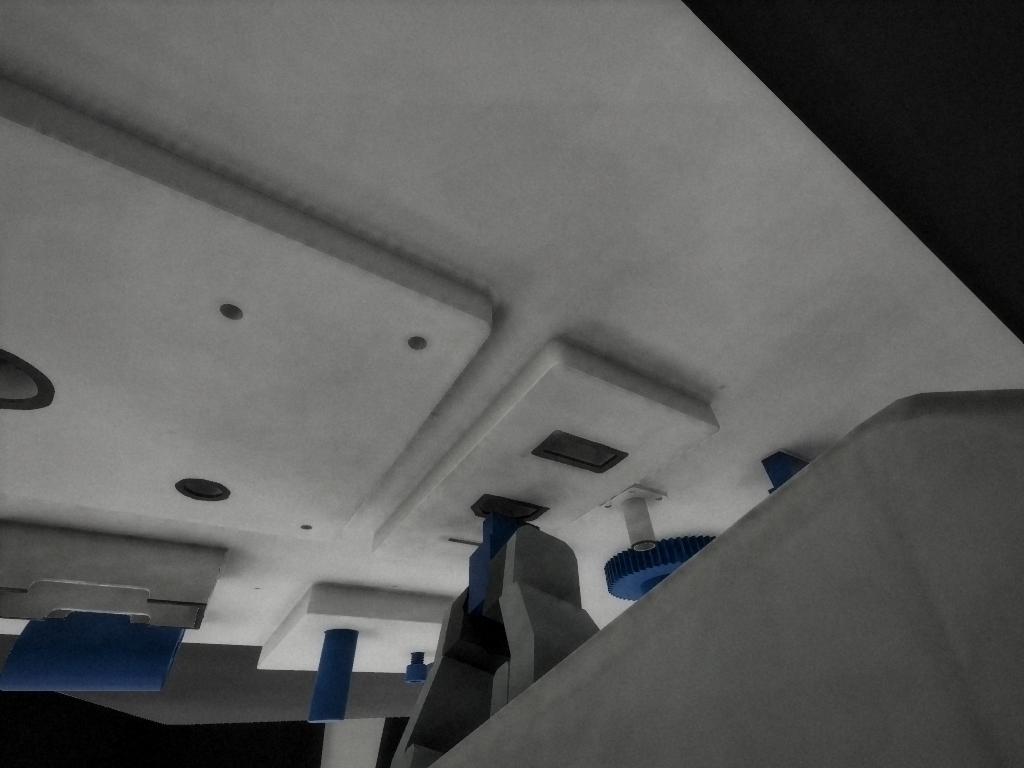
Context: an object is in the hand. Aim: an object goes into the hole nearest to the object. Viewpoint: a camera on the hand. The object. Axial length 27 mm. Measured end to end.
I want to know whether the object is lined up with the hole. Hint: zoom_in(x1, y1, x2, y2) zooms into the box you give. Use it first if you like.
zoom_in(470, 480, 580, 590)
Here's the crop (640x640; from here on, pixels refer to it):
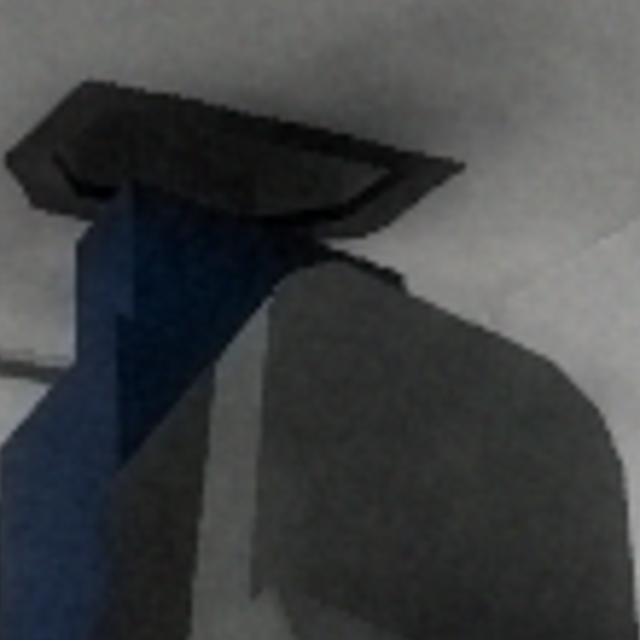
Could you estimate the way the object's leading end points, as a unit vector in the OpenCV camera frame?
[-0.06, -0.55, 0.83]
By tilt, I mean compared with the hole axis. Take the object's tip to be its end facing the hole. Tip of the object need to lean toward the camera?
Yes
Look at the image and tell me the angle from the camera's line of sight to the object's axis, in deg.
52°
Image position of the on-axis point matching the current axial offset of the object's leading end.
x=218, y=248
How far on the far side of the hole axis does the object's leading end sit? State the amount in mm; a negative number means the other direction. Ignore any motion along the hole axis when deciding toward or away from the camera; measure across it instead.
2.7
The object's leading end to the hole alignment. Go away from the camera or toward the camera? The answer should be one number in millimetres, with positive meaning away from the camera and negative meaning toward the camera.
-2.7
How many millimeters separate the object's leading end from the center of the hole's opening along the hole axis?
3.9 mm
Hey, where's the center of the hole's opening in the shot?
x=215, y=178
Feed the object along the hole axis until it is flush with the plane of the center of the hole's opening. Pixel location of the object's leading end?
x=228, y=199
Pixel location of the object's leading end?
x=231, y=269
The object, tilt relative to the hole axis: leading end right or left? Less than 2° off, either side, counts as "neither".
neither
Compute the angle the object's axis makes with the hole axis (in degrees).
15°
